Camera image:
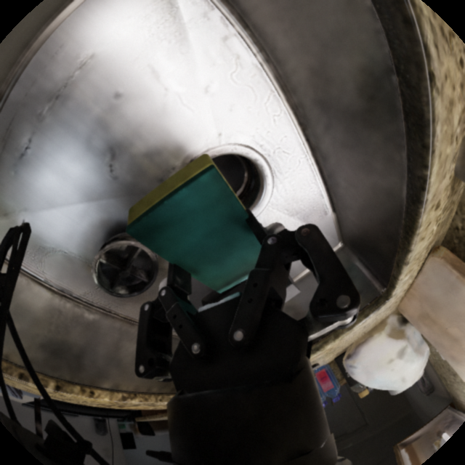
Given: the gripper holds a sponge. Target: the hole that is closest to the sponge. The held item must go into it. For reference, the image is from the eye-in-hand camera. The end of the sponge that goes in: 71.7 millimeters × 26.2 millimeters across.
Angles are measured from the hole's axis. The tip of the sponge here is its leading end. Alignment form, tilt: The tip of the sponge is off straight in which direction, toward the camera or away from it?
The tip is off straight by 7° away from the camera.

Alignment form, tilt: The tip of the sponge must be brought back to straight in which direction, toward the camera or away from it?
The tip must be brought back 7° toward the camera.

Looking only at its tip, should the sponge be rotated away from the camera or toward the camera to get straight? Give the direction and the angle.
Toward the camera, 7°

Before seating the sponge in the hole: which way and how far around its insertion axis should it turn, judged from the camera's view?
counterclockwise 4°

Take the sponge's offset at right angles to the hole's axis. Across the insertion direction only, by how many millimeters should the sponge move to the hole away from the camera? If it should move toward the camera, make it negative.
+9.2 mm

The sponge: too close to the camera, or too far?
Too close

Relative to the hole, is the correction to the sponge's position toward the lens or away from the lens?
Away from the lens

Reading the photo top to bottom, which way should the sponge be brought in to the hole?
Toward the bottom

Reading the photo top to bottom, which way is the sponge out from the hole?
Toward the top

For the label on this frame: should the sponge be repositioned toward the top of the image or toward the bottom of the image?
Bottom
